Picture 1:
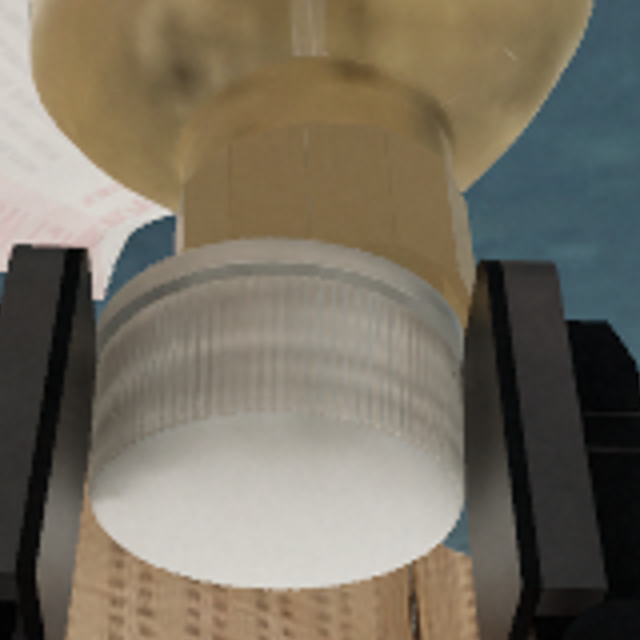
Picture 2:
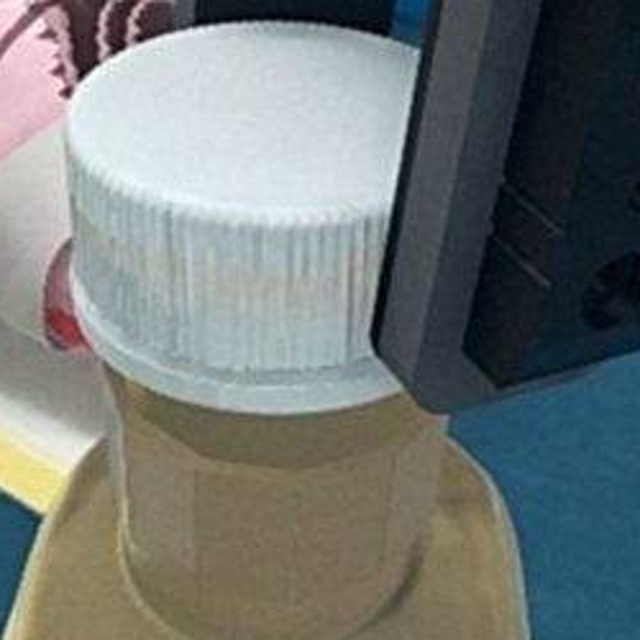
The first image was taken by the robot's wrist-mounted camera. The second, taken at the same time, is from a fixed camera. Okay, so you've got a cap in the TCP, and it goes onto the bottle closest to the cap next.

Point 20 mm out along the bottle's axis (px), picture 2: (291,165)
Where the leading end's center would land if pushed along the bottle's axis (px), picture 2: (280,307)
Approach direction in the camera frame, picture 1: [-0.04, -0.80, 0.59]
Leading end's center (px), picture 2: (281,277)
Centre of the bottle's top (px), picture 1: (327,331)

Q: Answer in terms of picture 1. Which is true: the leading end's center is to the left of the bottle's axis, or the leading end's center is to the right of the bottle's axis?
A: Left
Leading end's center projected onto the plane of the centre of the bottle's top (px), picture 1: (277,320)

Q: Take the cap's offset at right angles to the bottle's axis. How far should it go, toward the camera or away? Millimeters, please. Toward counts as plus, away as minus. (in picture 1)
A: -2.6 mm

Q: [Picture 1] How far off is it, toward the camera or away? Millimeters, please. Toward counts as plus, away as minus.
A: +2.6 mm
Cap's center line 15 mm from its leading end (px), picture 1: (276,477)
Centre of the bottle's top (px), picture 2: (283,348)

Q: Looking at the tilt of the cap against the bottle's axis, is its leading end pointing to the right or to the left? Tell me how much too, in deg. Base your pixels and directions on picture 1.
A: Right, 3°
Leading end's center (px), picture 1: (279,349)

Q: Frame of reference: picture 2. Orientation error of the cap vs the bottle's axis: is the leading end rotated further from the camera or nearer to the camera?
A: Nearer

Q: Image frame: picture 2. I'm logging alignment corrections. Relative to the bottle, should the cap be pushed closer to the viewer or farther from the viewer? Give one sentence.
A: It should be pushed closer to the viewer.

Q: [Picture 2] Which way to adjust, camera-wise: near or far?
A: Near.
